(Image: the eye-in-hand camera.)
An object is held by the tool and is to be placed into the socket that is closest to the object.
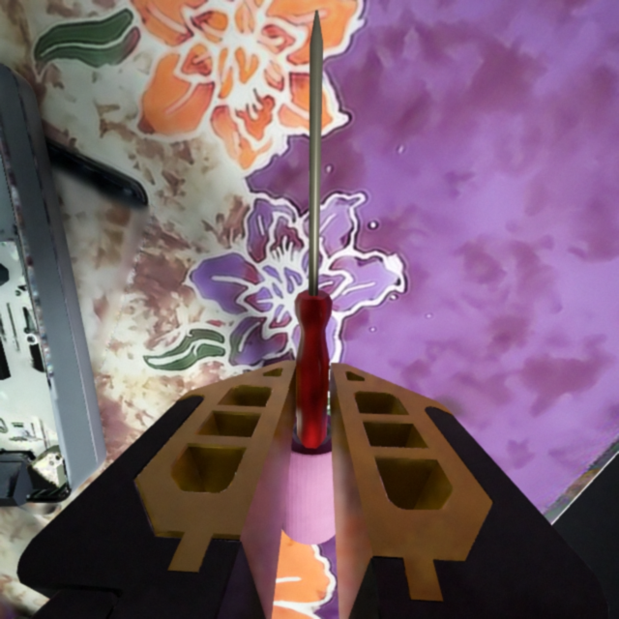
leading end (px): [311, 440]
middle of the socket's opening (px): [311, 430]
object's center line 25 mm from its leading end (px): [312, 386]
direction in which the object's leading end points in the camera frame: [-0.01, 0.92, 0.39]
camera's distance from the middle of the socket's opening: 12.3 cm
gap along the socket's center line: 0.003 m
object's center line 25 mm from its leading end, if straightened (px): [312, 378]
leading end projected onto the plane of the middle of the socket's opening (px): [311, 446]
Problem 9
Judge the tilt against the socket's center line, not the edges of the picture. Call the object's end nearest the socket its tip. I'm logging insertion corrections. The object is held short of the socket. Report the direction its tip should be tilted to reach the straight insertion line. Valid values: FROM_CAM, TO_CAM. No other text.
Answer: TO_CAM
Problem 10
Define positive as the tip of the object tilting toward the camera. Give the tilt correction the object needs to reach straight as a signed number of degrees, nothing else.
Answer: 11
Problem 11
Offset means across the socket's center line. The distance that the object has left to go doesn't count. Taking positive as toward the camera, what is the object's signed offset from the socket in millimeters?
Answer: +9 mm
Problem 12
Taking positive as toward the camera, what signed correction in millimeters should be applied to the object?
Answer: -9 mm
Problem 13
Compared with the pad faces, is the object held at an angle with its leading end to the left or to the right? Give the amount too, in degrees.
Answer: 1 degree right
